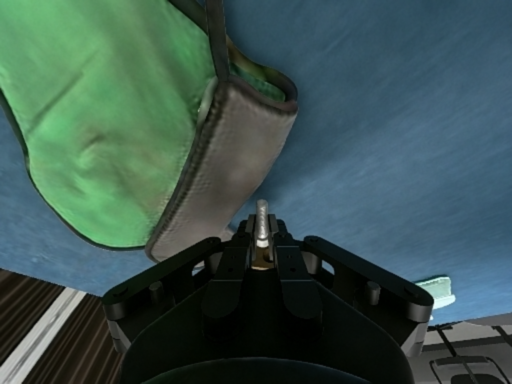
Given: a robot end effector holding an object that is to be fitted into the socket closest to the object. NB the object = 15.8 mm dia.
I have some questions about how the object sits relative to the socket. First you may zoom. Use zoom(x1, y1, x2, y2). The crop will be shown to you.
zoom(200, 190, 300, 290)
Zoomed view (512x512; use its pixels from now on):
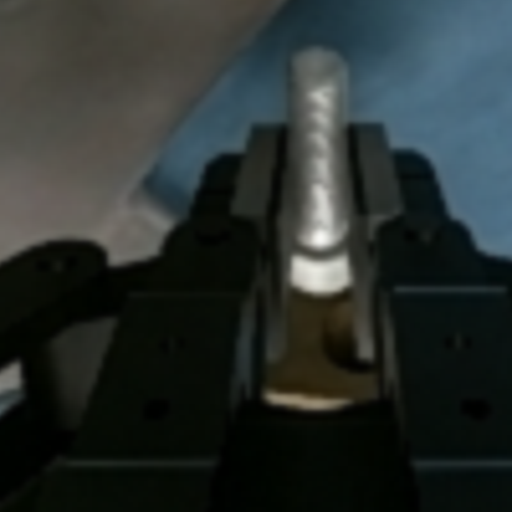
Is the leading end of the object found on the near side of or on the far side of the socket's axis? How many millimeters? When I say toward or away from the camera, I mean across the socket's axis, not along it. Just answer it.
Far side, 3.2 mm
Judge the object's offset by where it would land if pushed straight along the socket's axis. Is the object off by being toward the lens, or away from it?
Away from the lens, 3.2 mm.
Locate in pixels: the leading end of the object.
[320, 261]
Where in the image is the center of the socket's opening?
[361, 334]
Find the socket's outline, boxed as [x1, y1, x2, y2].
[320, 298, 402, 373]
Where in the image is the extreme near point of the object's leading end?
[327, 296]
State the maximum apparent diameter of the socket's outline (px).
82 px
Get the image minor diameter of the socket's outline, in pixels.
74 px
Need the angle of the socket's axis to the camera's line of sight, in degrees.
32°
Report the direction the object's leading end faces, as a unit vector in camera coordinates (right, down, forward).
[0.04, 0.80, 0.60]
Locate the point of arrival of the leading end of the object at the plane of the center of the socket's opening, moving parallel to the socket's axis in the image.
[334, 325]
